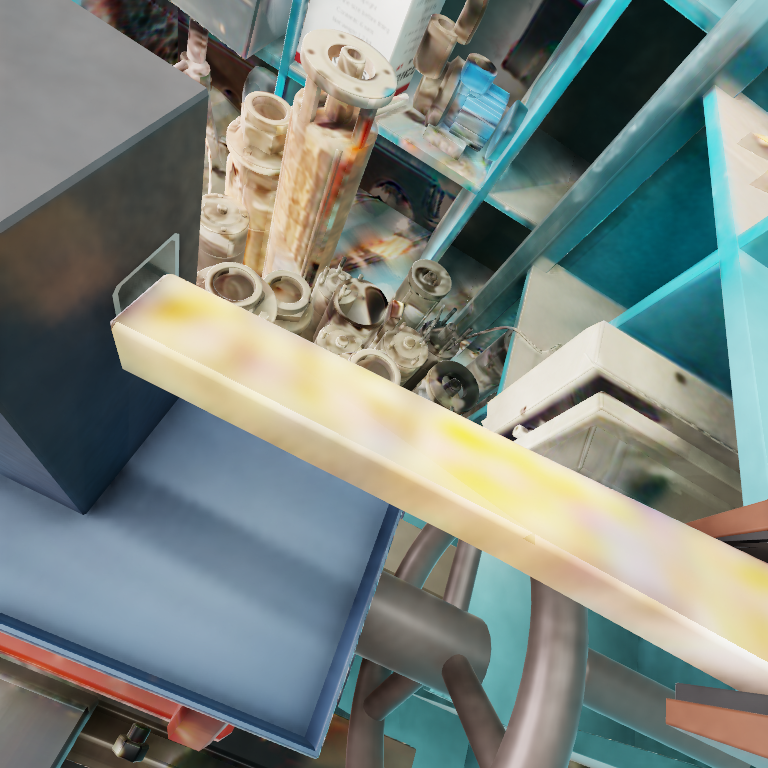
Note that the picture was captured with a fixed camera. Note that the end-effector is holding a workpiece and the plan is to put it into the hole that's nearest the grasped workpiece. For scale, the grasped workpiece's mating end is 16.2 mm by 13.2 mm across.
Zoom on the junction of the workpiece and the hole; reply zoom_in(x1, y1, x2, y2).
zoom_in(0, 90, 470, 560)
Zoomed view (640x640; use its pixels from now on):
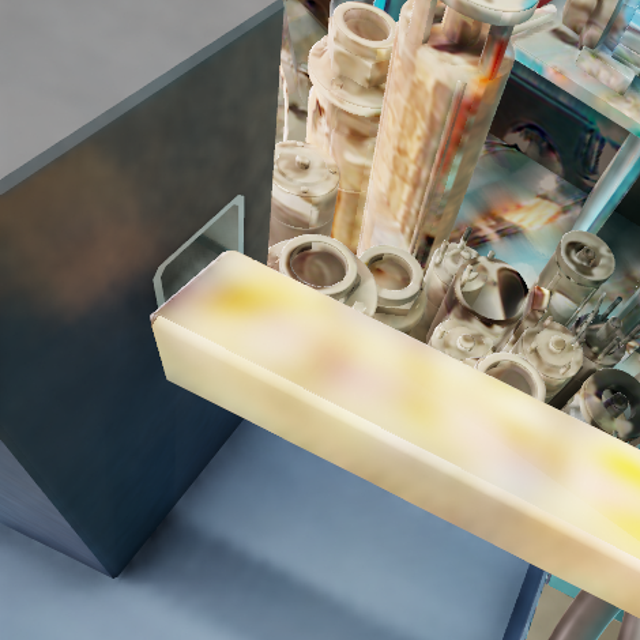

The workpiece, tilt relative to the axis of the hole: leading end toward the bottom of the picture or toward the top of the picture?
down

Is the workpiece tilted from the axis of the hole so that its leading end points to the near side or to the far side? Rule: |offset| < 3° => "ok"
far side

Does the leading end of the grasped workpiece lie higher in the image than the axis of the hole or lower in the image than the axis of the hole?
lower

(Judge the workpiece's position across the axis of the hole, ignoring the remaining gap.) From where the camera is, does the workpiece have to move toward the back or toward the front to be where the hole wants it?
back

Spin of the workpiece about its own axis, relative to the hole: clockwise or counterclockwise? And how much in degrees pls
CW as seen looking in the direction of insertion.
clockwise, 3°

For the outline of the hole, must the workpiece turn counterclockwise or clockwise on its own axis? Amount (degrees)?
counterclockwise, 3°

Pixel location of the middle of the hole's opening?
(203, 264)

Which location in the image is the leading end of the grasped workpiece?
(193, 310)

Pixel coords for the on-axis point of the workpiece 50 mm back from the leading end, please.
(534, 483)

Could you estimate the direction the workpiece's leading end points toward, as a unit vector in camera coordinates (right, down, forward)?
[-0.89, -0.45, -0.03]

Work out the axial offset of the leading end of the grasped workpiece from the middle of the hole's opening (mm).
7.0 mm

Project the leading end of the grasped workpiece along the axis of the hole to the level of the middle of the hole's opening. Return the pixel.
(143, 282)
